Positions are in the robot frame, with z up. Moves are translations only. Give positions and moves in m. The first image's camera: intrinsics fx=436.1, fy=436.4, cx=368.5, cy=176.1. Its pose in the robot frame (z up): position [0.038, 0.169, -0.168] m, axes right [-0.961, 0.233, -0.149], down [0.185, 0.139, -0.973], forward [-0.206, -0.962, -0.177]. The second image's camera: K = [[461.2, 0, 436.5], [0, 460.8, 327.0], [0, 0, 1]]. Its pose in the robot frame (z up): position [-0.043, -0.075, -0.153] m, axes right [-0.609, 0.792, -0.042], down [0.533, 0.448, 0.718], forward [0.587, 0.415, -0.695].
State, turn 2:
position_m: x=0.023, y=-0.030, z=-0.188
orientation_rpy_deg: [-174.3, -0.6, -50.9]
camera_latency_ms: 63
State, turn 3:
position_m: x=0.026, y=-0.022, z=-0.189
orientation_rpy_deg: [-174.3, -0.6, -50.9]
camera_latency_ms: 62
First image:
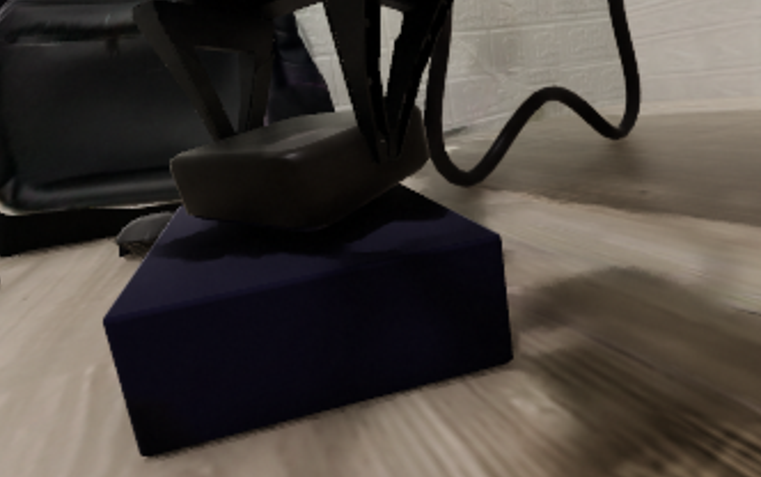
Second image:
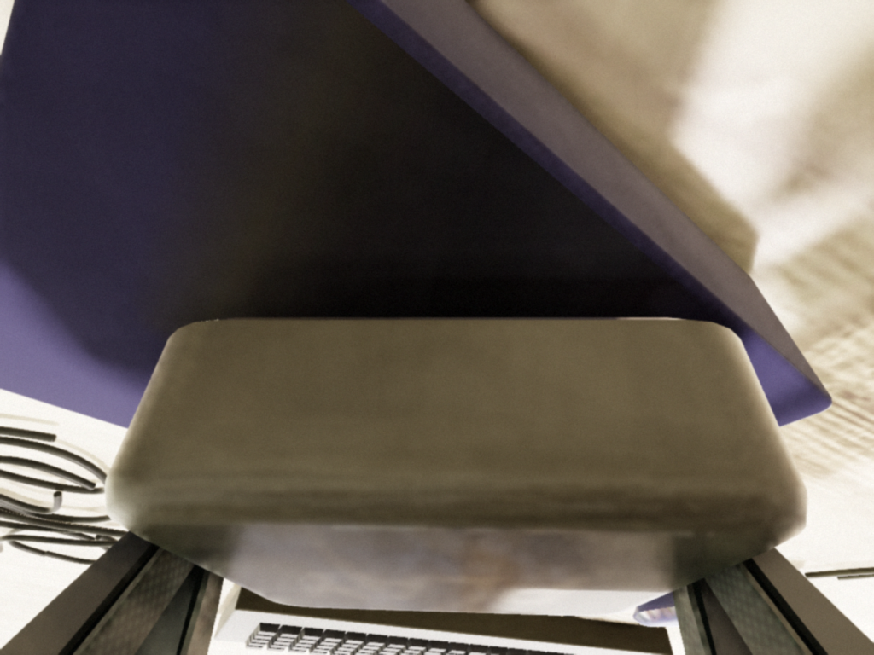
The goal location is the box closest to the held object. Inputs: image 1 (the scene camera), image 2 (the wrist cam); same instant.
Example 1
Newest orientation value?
[-174.3, -0.6, -50.9]

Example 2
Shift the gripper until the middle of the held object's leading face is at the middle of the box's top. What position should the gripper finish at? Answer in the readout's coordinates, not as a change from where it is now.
x=0.038, y=-0.035, z=-0.201

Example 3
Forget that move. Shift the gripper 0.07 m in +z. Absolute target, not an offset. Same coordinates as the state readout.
x=0.026, y=-0.022, z=-0.119
